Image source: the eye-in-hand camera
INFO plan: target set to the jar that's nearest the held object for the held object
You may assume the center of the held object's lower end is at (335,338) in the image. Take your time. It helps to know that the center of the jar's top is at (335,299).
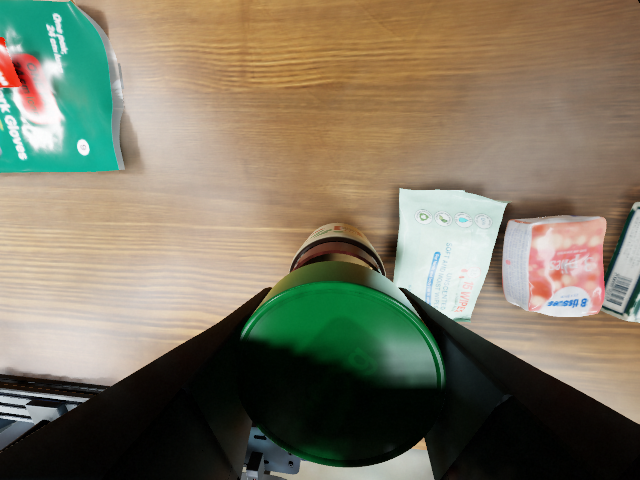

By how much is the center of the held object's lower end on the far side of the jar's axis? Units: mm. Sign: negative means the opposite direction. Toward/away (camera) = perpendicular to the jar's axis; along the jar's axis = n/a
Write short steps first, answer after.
Leading end at (335,338), jar at (335,299)
Gap along the axis ≈ 29.5 mm
Pushed straight on, it lands at (336,300)
Its miss has a component of 0.4 px away from the camera
Scale that way ≈ 1.58 px/mm
Offset = 0.4 / 1.58 = 0.3 mm
Answer: 0.3
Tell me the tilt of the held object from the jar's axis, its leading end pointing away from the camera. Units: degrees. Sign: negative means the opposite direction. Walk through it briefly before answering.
If it were straight, the held object would be seen about 41° from end-on
It's seen about 37° from end-on
Its back end leans 41 - 37 = 4° toward the camera, so its leading end points away from the camera
Answer: 4
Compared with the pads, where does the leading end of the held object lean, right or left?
Right
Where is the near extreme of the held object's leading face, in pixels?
(338,260)
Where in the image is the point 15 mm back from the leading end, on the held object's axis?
(334,368)
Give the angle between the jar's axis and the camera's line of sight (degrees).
31
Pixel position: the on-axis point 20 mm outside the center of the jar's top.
(334,323)
